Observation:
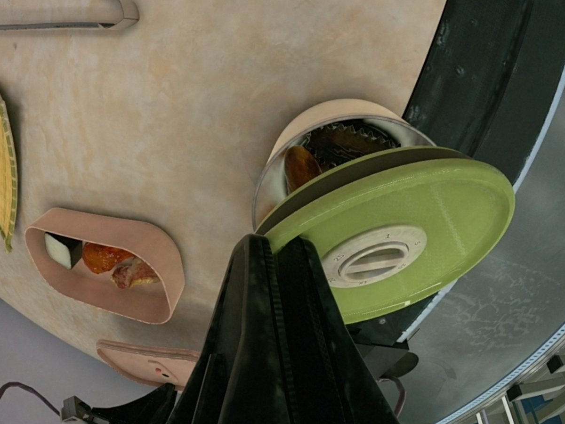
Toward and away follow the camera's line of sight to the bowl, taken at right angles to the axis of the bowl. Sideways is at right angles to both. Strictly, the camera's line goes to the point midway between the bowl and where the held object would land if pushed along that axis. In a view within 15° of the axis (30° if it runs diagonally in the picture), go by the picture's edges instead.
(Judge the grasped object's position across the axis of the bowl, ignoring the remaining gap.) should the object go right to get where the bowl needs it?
no
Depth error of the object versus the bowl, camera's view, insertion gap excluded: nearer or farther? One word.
nearer
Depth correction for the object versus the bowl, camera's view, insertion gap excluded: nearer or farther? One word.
farther
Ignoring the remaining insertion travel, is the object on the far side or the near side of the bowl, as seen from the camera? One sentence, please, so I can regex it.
It is on the near side.
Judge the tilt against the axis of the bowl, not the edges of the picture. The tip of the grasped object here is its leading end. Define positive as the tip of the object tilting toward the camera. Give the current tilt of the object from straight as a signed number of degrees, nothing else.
24
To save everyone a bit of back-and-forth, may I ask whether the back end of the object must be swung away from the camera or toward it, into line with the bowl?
Toward
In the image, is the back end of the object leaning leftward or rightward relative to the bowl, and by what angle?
Rightward, 4°
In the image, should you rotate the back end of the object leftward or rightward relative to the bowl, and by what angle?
Leftward, 4°
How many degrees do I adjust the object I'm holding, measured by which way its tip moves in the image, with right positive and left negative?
4°
